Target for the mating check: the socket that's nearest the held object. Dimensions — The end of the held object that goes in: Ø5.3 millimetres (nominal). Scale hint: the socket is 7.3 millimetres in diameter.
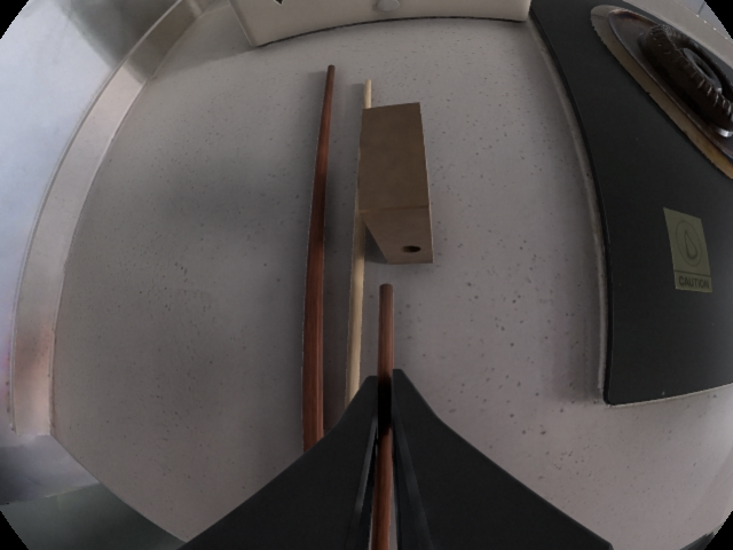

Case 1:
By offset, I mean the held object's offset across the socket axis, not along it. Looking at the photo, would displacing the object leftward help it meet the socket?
No
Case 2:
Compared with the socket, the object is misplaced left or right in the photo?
Left
